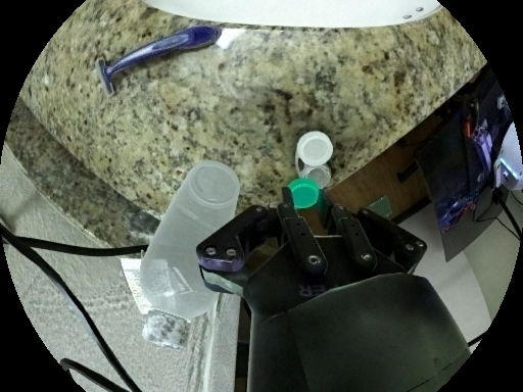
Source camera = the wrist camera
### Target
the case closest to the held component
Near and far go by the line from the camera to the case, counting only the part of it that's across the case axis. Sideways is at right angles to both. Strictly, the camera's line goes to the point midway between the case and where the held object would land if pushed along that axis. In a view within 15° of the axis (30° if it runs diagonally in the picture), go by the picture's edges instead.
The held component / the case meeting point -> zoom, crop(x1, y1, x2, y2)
crop(220, 130, 330, 240)
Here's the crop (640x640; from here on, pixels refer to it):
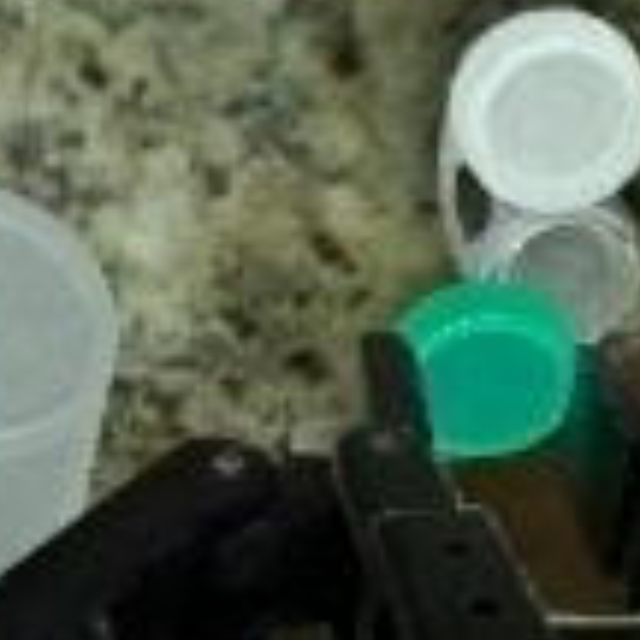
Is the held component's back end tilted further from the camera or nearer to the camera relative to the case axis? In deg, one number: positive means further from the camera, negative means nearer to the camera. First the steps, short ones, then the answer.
If it were straight, the held component would be seen about 40° from end-on
It's seen about 41° from end-on
Its back end leans 41 - 40 = 1° further from the camera, so its leading end points nearer to the camera
Answer: 1
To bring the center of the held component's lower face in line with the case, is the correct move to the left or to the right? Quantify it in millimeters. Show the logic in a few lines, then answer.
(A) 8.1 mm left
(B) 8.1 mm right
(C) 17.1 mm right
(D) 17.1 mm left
Leading end at (480, 356), case at (566, 287)
Gap along the axis ≈ 9.2 mm
Pushed straight on, it lands at (472, 322)
Its miss has a component of 100.4 px to the left
Scale that way ≈ 5.87 px/mm
Offset = 100.4 / 5.87 = 17.1 mm
Answer: C
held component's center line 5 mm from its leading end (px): (484, 376)
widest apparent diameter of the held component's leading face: 189 px
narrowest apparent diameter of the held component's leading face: 145 px
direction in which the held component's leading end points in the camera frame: [0.04, -0.66, 0.75]
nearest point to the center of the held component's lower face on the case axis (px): (578, 320)
